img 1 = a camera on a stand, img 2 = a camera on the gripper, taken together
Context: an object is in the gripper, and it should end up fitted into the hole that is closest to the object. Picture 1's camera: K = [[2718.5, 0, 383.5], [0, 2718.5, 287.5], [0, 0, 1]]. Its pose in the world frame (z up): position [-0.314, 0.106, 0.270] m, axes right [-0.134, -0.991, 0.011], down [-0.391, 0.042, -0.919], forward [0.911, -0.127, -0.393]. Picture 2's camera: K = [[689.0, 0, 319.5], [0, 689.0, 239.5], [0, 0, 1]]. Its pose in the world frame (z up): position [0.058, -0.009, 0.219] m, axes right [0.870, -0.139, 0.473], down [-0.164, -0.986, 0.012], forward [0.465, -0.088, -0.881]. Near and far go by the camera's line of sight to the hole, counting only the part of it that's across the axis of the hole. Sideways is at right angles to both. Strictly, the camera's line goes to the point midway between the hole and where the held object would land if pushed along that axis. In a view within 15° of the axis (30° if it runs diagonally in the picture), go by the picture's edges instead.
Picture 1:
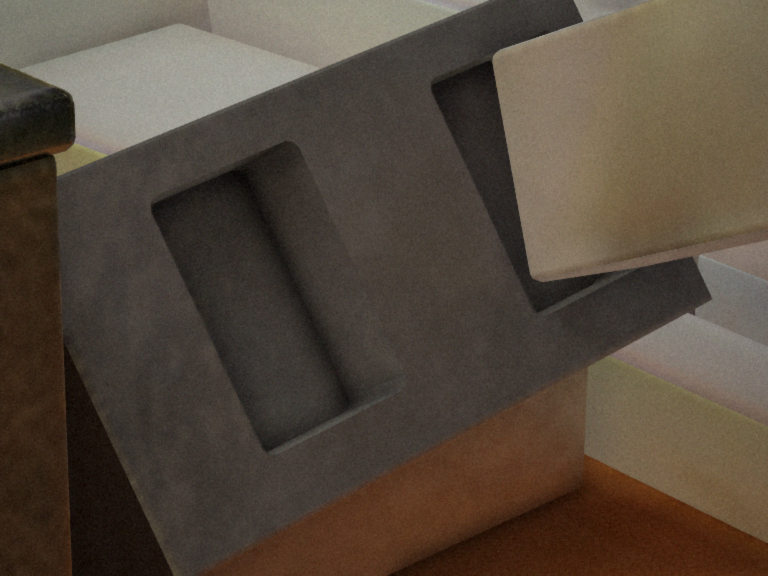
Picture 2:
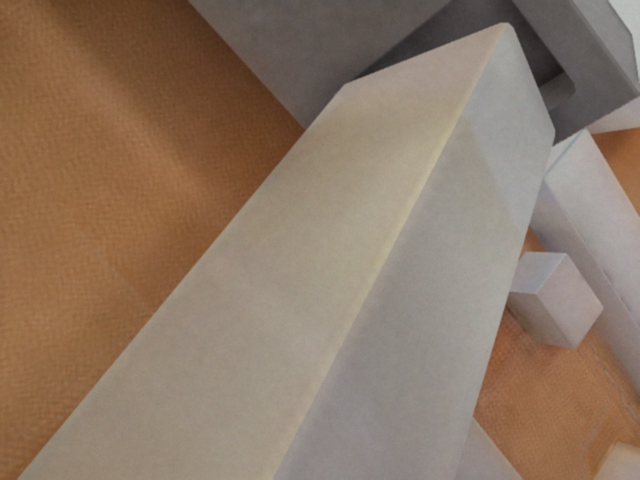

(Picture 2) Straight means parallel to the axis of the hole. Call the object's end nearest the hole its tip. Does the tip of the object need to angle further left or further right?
Further left
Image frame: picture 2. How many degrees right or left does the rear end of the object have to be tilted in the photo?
4° right.
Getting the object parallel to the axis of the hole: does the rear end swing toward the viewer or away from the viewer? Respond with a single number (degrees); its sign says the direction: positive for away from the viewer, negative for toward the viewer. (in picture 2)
-4
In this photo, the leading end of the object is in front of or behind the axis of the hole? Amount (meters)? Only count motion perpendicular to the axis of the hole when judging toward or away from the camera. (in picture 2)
Behind, 0.0005 m
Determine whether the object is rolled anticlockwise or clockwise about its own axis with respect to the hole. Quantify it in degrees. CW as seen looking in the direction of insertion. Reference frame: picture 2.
Clockwise, 14°
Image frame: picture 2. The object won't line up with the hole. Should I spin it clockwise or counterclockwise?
Spin it 14° counterclockwise.
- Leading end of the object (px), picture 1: (566, 161)
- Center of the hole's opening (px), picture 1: (545, 170)
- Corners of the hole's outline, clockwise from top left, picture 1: (426, 80), (552, 27), (659, 257), (537, 320)
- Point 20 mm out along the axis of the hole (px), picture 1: (608, 141)
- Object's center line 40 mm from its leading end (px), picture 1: (705, 123)
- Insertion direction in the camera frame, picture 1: [-0.55, 0.24, 0.80]
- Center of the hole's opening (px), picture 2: (447, 94)
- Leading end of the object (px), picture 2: (445, 107)
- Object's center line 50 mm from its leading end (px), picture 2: (377, 229)
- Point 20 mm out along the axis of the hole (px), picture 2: (433, 131)
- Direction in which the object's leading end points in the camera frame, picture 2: [0.38, -0.59, 0.71]
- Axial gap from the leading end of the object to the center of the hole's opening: 0.0057 m
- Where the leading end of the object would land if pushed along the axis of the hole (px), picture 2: (449, 97)
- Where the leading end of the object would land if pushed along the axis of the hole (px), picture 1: (548, 169)
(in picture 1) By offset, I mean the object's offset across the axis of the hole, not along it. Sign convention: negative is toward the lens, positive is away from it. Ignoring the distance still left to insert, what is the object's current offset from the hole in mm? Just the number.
0.8
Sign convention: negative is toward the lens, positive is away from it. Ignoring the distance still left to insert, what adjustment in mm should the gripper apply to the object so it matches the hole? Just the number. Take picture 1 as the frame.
-0.8
